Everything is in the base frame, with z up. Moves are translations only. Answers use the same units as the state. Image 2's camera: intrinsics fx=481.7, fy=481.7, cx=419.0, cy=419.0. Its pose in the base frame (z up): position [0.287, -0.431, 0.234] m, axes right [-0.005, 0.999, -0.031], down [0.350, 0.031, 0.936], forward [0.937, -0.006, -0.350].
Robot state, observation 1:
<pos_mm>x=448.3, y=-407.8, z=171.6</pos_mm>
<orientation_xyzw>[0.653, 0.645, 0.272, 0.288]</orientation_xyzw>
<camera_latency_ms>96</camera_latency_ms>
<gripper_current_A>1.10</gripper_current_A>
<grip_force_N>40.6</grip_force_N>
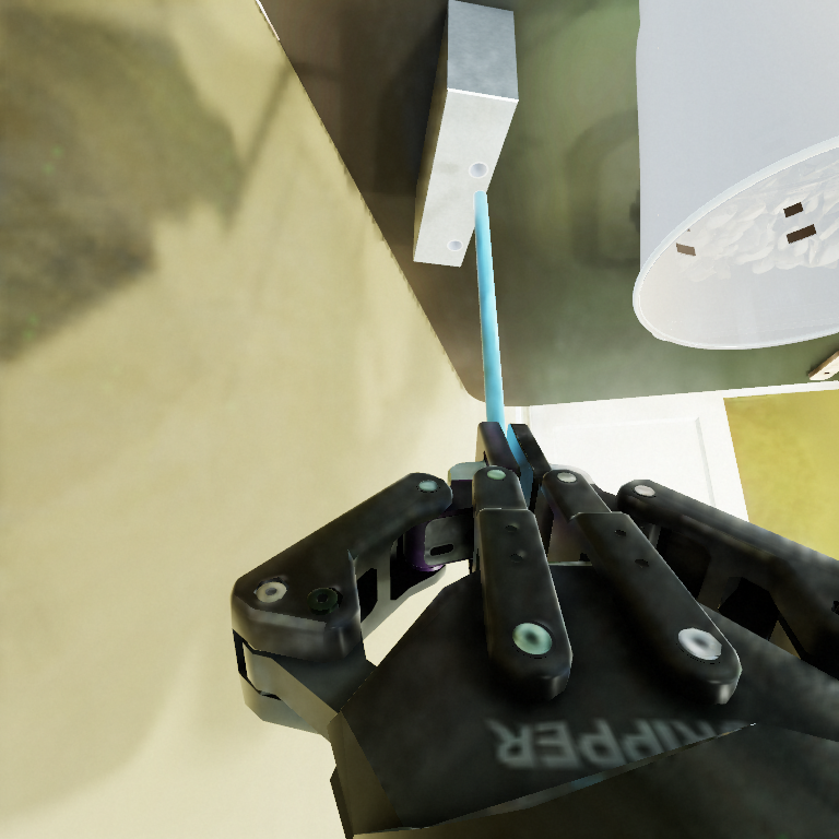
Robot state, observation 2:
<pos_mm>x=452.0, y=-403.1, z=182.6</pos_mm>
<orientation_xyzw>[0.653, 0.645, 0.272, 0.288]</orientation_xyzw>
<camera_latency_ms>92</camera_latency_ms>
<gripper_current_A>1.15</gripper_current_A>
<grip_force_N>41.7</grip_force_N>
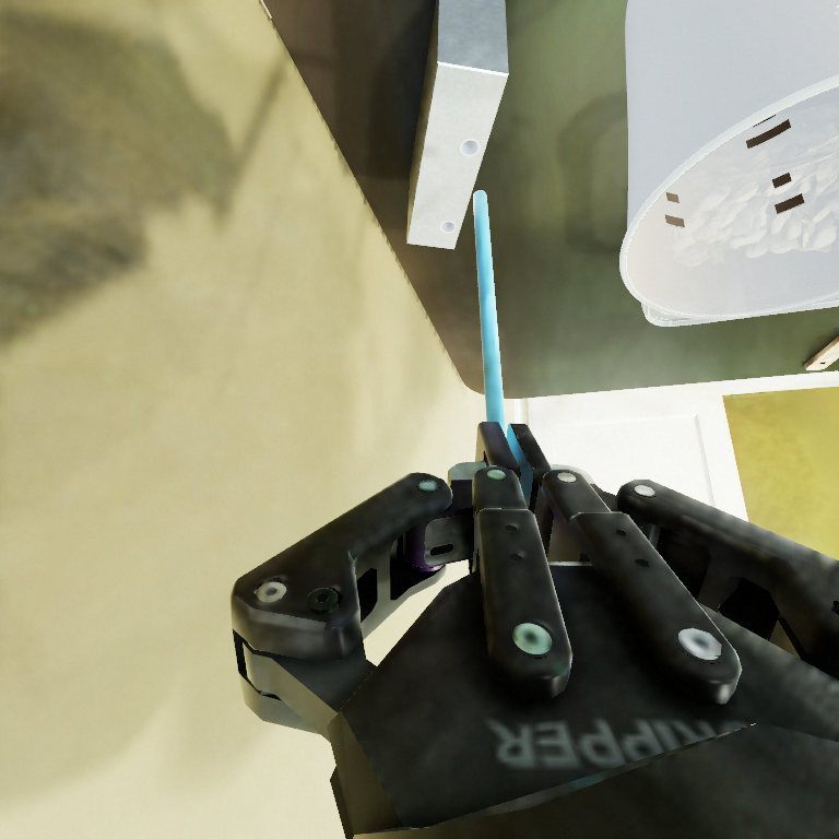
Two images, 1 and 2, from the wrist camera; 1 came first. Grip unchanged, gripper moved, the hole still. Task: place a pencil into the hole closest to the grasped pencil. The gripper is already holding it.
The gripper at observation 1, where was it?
x=448.3, y=-407.8, z=171.6
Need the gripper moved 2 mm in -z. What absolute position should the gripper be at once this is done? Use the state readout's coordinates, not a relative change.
x=452.0, y=-403.1, z=180.6
